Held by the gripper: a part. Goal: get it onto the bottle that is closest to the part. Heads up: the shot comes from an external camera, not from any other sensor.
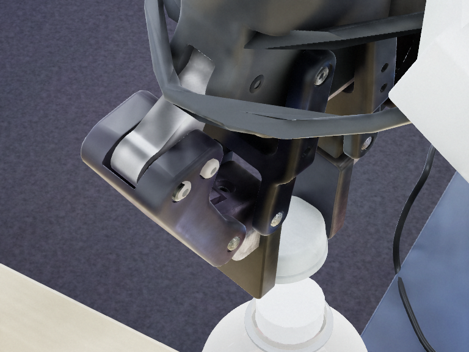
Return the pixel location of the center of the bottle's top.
(290, 299)

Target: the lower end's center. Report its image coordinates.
(282, 250)

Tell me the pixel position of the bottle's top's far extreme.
(292, 272)

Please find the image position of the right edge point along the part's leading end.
(327, 250)

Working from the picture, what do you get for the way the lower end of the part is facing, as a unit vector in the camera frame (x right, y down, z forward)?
[0.07, 0.70, 0.71]

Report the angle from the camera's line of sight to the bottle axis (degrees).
37

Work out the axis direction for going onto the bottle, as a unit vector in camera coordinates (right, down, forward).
[-0.01, 0.67, 0.74]

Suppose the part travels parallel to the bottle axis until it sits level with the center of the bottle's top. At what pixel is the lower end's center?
(279, 294)

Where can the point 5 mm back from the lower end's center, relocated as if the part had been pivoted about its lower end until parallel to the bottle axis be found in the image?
(283, 239)

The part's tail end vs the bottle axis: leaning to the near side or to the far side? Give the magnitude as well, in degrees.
2° to the far side

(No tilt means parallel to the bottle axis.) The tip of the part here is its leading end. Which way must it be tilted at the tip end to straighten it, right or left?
left

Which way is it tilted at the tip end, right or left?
right

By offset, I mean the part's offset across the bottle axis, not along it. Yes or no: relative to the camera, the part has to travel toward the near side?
Yes
